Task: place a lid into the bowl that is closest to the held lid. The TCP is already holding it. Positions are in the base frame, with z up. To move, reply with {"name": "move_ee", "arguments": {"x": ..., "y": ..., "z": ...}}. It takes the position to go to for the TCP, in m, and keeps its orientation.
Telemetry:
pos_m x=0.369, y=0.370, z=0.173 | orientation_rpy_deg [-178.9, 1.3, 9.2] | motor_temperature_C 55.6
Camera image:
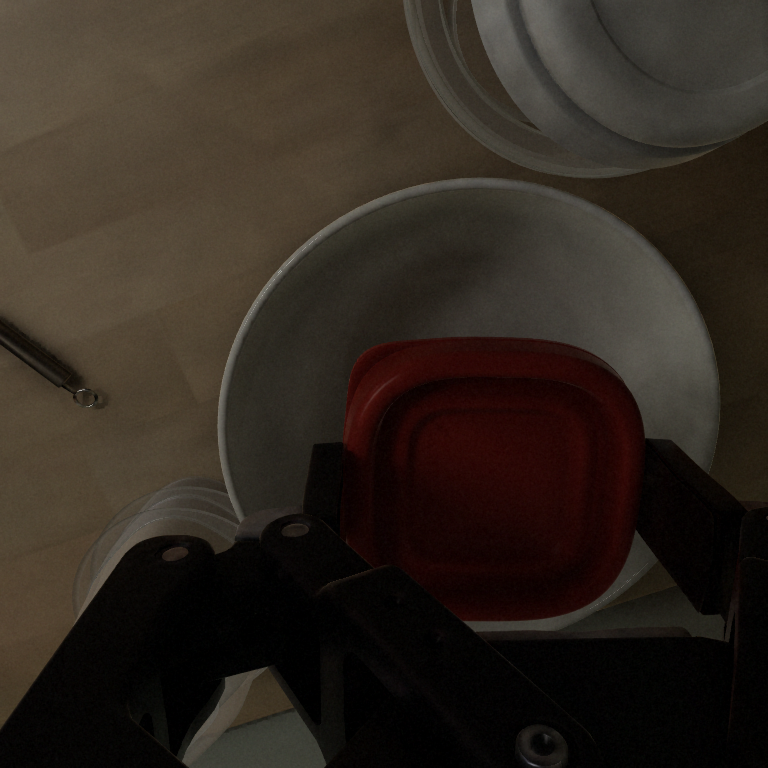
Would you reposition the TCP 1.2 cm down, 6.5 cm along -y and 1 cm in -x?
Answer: {"name": "move_ee", "arguments": {"x": 0.359, "y": 0.305, "z": 0.161}}
